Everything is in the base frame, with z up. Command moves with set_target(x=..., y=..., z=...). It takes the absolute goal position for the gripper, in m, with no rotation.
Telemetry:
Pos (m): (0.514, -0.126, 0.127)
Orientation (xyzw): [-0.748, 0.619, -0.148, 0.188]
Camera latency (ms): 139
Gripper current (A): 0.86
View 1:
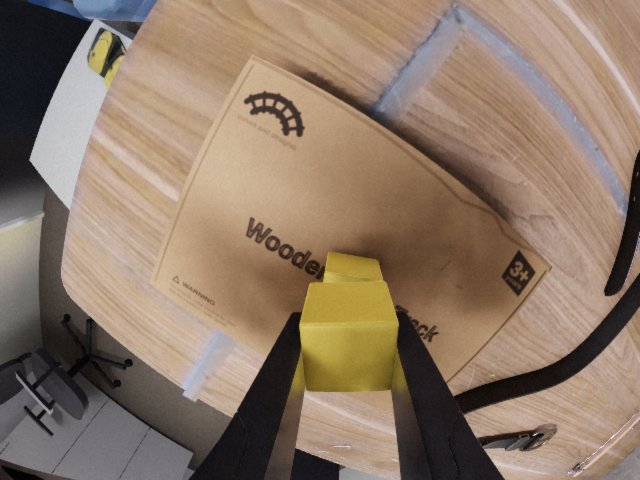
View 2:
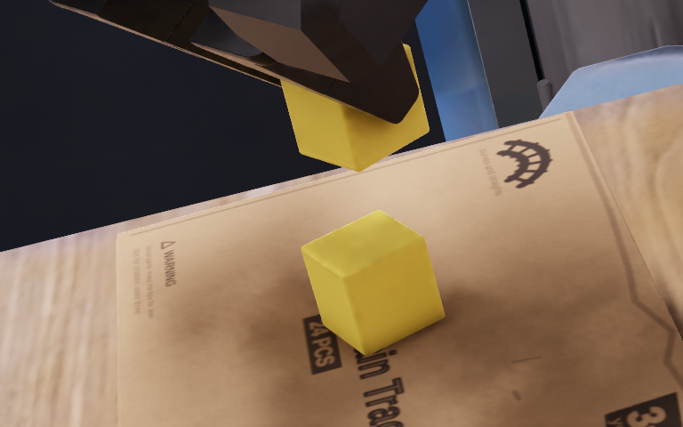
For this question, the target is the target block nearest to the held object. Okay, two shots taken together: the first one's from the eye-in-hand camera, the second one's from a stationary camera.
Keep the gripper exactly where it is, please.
set_target(x=0.514, y=-0.126, z=0.127)
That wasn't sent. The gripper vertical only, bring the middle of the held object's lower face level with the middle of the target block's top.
set_target(x=0.514, y=-0.126, z=0.103)
